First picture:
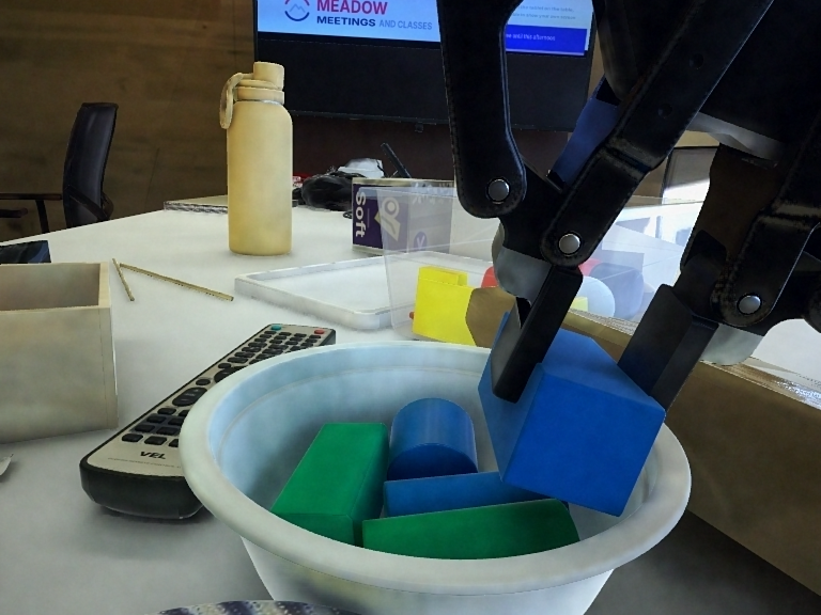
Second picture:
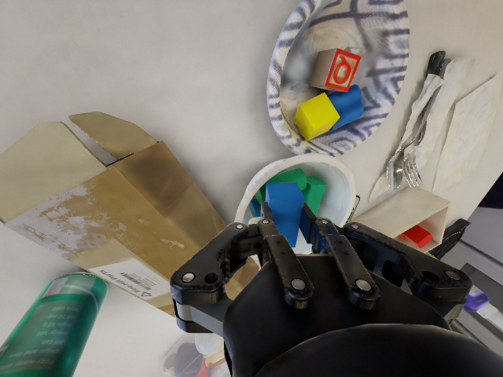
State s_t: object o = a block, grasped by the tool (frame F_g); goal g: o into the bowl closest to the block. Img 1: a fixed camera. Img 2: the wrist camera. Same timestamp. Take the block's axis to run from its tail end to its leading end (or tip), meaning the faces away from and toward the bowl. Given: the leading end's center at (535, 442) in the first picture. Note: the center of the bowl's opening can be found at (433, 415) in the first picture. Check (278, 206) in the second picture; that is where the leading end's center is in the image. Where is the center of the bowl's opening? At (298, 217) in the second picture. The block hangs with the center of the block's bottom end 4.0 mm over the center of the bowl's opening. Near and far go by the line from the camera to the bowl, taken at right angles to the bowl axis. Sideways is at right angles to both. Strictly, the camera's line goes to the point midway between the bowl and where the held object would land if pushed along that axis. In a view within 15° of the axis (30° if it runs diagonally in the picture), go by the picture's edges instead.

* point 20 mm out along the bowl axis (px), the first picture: (437, 357)
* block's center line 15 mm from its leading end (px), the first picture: (554, 396)
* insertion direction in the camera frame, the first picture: [-0.06, 0.97, 0.25]
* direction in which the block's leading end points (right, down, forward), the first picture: [-0.30, 0.93, 0.23]
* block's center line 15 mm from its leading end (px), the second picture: (281, 216)
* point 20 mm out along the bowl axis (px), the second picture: (307, 228)
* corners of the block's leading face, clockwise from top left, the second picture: (266, 182), (297, 182), (289, 227), (263, 228)
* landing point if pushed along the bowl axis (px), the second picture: (277, 204)
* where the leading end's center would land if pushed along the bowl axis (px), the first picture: (534, 455)

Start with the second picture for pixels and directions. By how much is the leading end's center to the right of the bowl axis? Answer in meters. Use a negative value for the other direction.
-0.0107

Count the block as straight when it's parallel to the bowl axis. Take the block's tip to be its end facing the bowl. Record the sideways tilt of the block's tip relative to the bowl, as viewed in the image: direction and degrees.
Right, 12°

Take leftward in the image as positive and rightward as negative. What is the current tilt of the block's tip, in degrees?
-12°

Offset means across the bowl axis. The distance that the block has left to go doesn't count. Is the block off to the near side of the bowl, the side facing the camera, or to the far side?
near

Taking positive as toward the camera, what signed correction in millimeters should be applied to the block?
-35.3 mm
